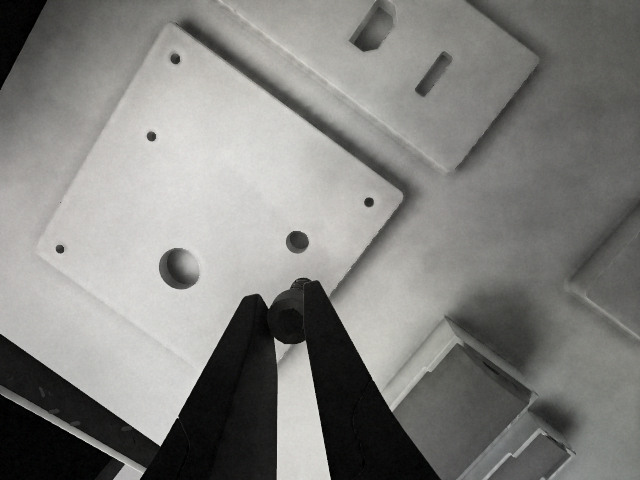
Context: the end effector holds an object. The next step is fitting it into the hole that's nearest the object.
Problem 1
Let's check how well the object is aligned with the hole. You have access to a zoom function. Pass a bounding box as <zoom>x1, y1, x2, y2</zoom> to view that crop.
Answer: <zoom>250, 200, 390, 340</zoom>
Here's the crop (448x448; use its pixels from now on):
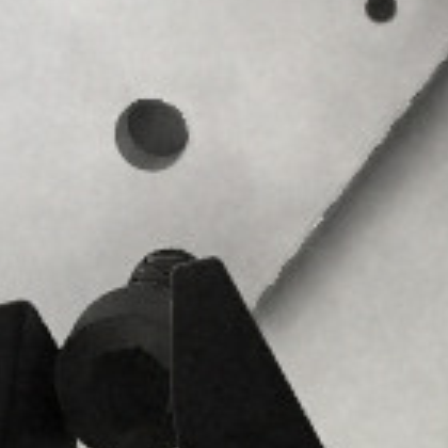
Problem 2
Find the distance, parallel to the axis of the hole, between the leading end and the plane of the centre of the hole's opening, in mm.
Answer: Hard to tell when looking along the axis: roughly 28 to 46 mm. A look from the side would help.
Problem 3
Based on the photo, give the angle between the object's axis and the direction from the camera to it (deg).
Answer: 18
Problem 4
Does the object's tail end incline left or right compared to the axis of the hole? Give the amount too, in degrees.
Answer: 0 deg
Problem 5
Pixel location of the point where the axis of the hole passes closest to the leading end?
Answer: (108, 188)
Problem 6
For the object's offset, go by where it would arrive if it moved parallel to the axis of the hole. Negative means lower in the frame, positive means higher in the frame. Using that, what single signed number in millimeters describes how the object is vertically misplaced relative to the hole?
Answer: -9.9 mm
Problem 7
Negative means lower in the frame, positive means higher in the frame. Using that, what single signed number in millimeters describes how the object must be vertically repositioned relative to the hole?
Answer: +9.9 mm
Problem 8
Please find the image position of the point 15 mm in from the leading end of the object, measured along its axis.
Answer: (151, 334)
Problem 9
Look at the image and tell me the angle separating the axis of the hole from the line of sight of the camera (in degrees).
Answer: 13
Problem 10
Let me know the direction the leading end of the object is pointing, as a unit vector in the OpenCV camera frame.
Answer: [0.08, -0.18, 0.98]
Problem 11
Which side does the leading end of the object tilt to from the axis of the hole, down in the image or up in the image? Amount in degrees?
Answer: 1 deg up
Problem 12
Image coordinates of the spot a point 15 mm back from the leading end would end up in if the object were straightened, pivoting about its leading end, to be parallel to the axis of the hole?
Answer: (151, 333)
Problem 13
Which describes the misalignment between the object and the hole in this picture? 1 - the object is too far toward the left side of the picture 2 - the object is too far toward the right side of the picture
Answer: 2
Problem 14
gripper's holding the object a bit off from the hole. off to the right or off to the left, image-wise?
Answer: to the right
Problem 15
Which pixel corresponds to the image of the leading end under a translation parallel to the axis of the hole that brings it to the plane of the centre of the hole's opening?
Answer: (202, 214)
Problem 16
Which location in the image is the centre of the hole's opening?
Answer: (151, 134)
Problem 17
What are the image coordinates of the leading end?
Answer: (171, 285)
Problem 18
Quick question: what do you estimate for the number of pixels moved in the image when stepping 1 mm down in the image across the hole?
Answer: 8.0
